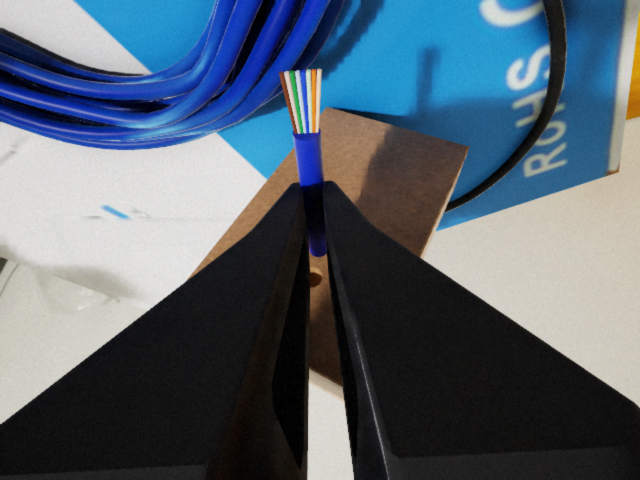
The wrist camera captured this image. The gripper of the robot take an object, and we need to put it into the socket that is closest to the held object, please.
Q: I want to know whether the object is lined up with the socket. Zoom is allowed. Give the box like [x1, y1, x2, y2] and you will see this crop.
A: [230, 160, 400, 330]
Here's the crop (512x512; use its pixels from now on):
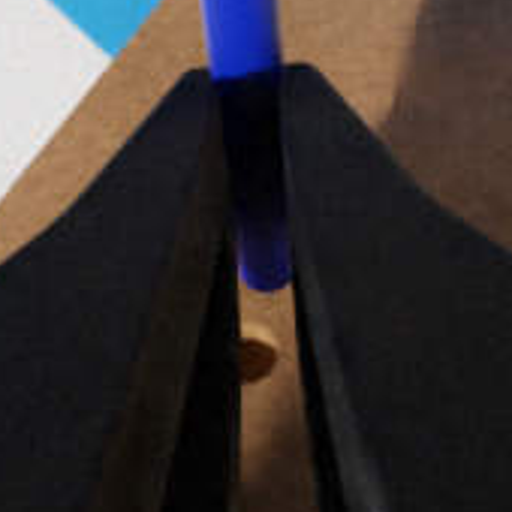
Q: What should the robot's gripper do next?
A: Tilt the object's back end 4° closer to the camera, pivoting on its leading end. Move the object 4 mm left and 1 mm closer to the camera. Then slide it straight in.
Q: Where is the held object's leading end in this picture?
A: (268, 268)
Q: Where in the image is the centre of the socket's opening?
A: (243, 352)
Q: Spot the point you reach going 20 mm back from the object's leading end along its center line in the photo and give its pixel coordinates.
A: (253, 132)
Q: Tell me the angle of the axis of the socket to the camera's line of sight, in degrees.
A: 28
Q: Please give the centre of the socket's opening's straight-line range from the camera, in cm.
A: 11.9 cm
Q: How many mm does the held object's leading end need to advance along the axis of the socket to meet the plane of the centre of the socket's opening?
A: 14 mm
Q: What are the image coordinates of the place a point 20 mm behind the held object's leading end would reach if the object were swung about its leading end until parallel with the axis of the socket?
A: (251, 145)
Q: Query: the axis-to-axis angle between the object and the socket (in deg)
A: 4
